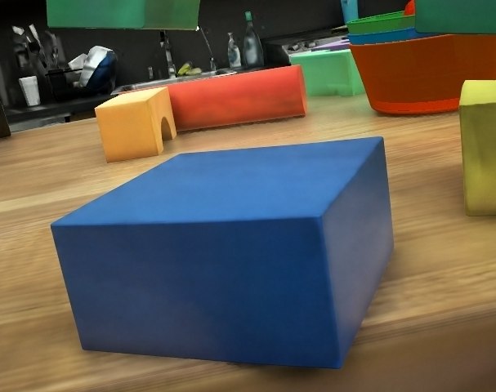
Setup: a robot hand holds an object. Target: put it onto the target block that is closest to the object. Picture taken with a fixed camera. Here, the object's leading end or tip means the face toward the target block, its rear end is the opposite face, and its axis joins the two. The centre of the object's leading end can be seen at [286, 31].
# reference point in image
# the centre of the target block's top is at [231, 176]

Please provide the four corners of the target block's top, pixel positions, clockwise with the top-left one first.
[44, 224], [178, 152], [386, 135], [322, 217]
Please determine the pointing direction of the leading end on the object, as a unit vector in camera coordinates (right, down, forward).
[-0.02, 0.97, 0.25]
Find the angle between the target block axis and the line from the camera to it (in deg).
76°
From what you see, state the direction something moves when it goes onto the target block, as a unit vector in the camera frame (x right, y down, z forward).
[0.17, 0.95, 0.27]
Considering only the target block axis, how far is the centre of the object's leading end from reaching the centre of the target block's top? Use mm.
37 mm
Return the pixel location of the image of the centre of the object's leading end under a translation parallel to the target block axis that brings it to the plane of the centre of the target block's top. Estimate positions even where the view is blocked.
[303, 148]
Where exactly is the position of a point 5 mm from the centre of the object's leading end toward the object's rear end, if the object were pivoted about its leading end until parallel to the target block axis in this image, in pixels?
[284, 14]
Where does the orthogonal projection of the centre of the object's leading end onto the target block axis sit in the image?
[209, 47]
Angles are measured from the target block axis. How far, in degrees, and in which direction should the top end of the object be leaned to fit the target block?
10° to the left
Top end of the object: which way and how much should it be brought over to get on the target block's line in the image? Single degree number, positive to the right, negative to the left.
-10°
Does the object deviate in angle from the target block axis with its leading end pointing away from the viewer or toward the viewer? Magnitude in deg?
toward, 1°
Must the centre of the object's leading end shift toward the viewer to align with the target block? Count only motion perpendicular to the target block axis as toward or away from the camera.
yes
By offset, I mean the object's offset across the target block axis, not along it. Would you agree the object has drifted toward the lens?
No
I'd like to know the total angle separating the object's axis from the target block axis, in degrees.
10°
